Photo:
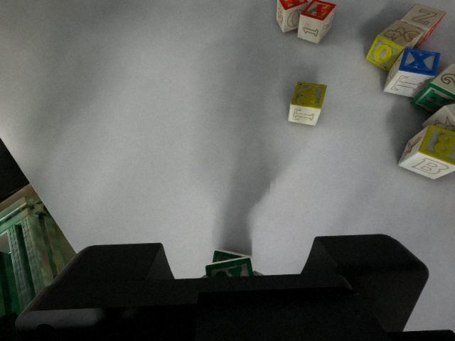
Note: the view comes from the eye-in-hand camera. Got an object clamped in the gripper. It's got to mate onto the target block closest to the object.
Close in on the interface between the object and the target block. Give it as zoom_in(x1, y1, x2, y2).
zoom_in(160, 200, 290, 330)
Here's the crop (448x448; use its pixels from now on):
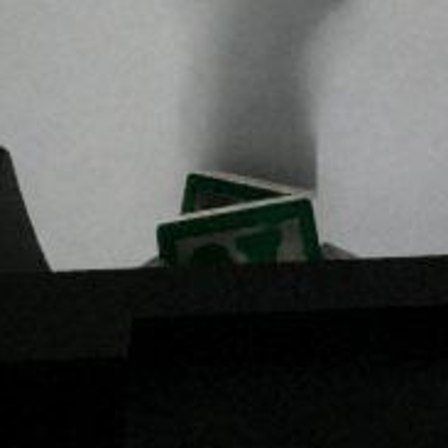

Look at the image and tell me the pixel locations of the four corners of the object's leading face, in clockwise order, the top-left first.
(167, 217), (298, 193), (325, 342), (185, 369)

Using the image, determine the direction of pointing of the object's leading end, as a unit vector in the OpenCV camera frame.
[0.00, 0.37, 0.93]

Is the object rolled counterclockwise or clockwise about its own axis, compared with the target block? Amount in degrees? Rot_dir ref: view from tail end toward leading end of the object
Counterclockwise, 20°

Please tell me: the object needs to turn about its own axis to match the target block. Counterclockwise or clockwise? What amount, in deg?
Clockwise, 20°

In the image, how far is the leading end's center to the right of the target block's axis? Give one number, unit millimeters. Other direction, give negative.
3.0

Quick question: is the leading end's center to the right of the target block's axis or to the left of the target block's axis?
Right

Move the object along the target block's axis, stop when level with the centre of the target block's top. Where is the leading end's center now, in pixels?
(248, 274)

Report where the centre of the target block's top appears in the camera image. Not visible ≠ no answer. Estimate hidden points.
(234, 252)

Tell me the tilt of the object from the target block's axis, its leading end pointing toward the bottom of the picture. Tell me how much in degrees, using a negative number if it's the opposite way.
1

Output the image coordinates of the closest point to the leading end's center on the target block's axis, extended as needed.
(230, 255)

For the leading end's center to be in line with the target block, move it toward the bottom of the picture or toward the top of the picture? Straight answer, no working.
Up

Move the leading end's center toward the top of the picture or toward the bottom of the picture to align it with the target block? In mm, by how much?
Up, 4.5 mm

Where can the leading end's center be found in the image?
(244, 278)

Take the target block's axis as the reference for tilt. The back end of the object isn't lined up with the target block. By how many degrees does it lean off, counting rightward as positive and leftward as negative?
+11°

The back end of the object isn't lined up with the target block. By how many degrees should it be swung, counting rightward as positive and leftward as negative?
-11°

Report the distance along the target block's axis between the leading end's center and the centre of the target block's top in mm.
Hard to tell from nearly end-on: about 0 to 17 mm. A side view would help.

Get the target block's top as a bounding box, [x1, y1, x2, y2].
[159, 170, 309, 342]
